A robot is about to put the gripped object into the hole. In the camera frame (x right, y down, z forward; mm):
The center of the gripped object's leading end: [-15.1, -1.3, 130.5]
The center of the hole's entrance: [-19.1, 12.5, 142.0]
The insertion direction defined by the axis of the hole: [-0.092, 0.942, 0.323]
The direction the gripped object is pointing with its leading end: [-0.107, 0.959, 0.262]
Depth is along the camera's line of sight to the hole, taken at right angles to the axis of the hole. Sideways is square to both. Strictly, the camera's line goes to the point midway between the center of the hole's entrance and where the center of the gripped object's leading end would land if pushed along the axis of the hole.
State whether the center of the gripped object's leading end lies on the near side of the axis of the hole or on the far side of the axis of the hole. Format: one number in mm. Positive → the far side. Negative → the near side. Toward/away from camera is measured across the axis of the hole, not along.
-7
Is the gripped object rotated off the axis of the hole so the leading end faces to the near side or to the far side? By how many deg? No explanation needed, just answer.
Near side, 4°
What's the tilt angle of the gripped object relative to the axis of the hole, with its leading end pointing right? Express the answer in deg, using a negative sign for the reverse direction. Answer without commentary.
-1
